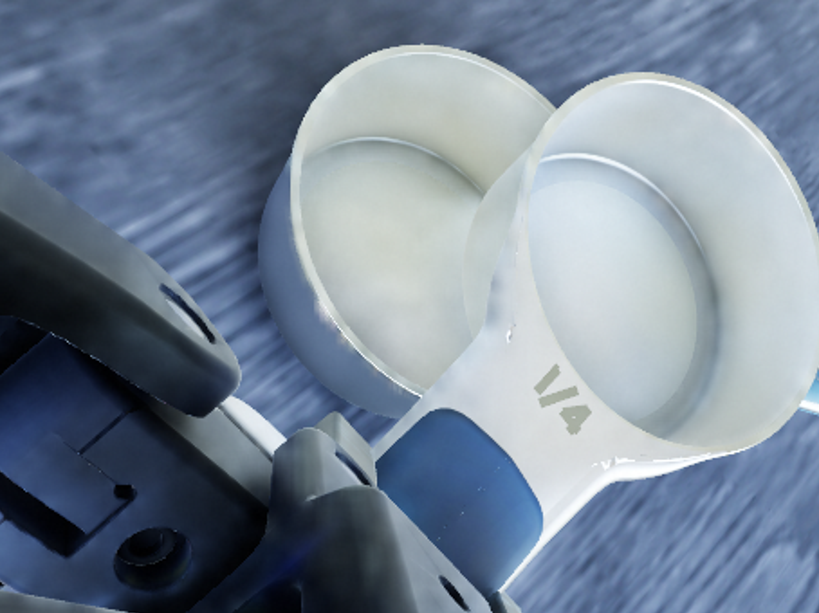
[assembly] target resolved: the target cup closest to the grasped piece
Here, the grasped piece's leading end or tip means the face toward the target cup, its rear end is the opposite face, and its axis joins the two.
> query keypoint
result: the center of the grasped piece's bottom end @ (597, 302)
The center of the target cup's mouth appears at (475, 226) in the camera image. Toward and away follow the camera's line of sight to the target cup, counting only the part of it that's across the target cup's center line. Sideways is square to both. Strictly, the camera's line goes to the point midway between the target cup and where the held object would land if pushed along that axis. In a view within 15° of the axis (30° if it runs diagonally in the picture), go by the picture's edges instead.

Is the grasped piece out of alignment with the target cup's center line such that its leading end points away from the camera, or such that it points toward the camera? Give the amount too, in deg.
away, 3.6°
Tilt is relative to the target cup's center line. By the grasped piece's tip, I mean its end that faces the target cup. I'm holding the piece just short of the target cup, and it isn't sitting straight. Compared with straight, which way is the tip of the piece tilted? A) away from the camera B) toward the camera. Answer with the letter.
A
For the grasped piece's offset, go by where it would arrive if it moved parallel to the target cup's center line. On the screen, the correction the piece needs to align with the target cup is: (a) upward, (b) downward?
(a) upward
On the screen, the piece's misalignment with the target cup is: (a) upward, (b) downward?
(b) downward
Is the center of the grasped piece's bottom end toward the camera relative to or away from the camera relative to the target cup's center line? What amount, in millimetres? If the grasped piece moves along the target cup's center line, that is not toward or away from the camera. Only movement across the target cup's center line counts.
away, 10.3 mm
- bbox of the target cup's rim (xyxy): [300, 54, 618, 404]
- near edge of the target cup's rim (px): (329, 298)
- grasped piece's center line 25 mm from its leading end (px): (690, 261)
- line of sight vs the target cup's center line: 37.6°
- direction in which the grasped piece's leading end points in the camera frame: [-0.51, 0.14, 0.85]
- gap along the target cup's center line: 7.2 mm
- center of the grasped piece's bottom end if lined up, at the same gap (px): (497, 211)
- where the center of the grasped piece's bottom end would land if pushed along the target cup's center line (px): (573, 313)
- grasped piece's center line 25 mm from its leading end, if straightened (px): (696, 257)
